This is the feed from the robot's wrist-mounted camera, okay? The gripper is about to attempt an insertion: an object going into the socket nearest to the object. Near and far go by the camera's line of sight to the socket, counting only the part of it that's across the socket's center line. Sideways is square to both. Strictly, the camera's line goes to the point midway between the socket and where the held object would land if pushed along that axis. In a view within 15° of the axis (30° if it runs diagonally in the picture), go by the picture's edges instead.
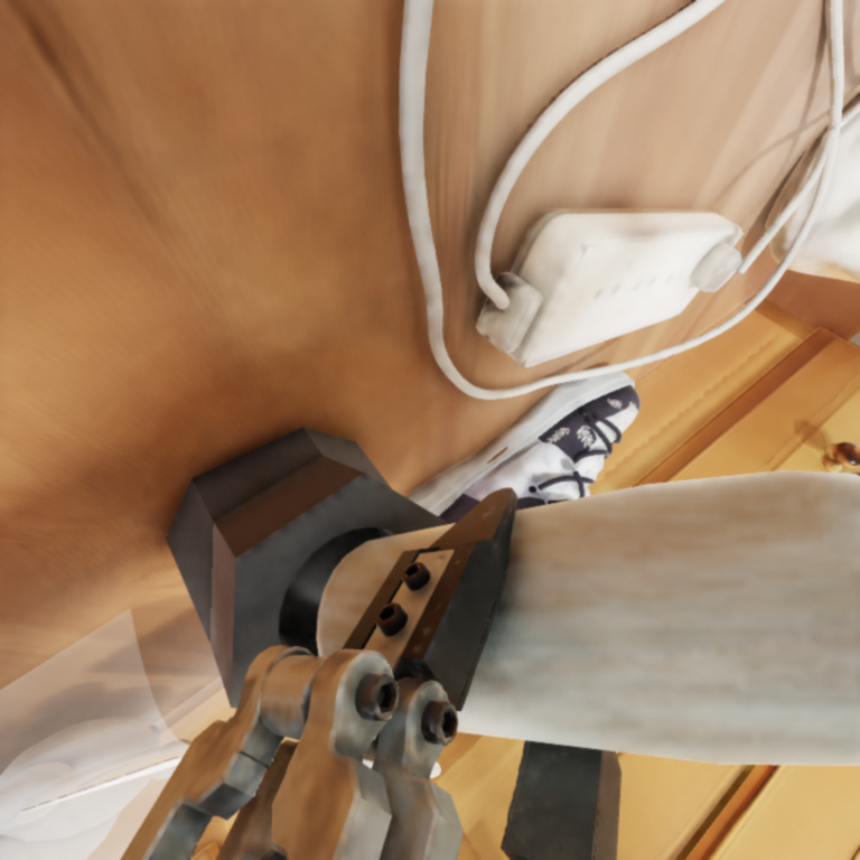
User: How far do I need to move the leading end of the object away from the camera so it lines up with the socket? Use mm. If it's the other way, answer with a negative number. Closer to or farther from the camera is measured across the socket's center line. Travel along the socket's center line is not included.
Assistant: -1
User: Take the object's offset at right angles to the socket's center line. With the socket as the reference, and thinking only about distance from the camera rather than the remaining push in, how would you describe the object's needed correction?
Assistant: Closer to the camera
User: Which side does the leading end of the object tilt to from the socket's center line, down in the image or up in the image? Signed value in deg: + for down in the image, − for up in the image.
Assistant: 29.5
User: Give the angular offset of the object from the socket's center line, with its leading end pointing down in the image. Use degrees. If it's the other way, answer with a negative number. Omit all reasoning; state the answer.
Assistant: 29.5
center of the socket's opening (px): (357, 603)
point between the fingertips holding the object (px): (547, 559)
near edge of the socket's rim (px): (309, 556)
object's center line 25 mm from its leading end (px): (437, 619)
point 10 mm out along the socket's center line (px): (370, 616)
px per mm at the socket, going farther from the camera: 2.2
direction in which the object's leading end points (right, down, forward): [-0.79, 0.28, 0.54]
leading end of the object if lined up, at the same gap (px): (376, 622)
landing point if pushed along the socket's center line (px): (359, 603)
